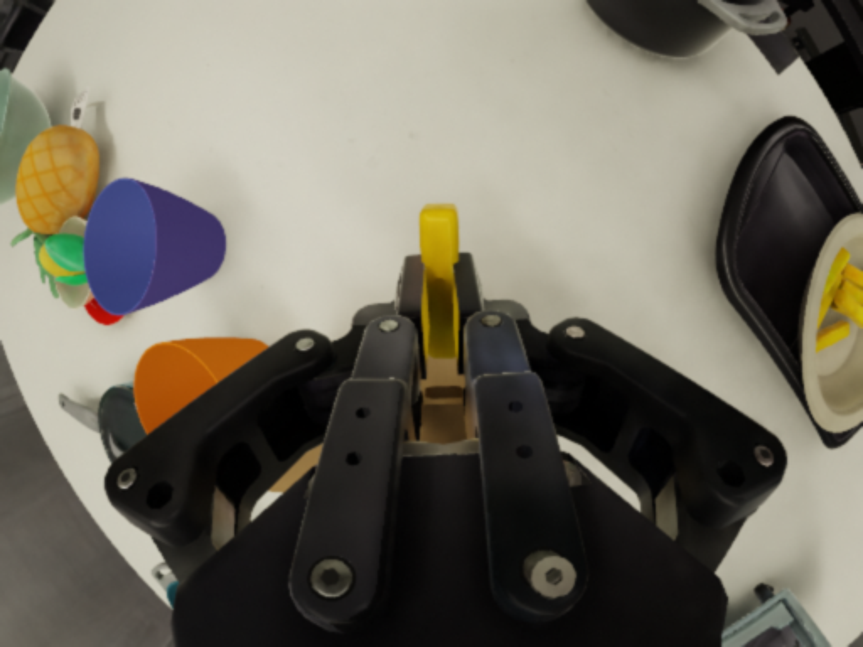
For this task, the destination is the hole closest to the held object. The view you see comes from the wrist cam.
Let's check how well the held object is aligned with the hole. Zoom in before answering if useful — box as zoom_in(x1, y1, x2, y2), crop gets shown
zoom_in(350, 180, 590, 420)
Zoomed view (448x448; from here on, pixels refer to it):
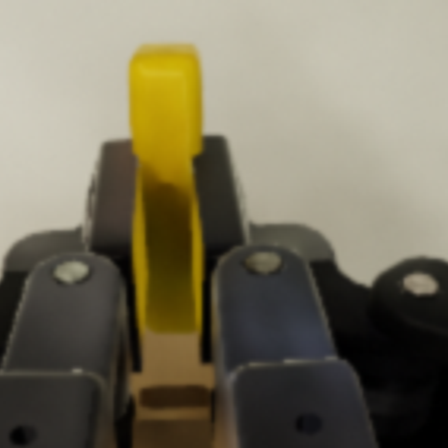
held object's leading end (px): [174, 321]
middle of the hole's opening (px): [175, 396]
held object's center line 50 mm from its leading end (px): [164, 67]
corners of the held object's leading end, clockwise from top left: [149, 305], [203, 306], [202, 339], [144, 338]
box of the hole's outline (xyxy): [139, 385, 212, 409]
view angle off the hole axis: 71 degrees
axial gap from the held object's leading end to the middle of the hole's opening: 15.2 mm
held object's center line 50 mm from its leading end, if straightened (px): [169, 60]
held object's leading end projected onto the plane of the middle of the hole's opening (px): [176, 396]
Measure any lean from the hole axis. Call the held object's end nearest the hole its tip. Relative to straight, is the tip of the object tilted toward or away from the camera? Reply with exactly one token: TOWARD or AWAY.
AWAY
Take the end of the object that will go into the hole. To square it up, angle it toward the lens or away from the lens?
Toward the lens
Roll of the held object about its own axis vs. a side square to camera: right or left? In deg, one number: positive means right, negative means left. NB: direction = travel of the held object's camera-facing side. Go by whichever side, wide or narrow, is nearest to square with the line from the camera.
-5
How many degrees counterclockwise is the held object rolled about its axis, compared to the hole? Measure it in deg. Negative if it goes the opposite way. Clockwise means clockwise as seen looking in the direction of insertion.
-6
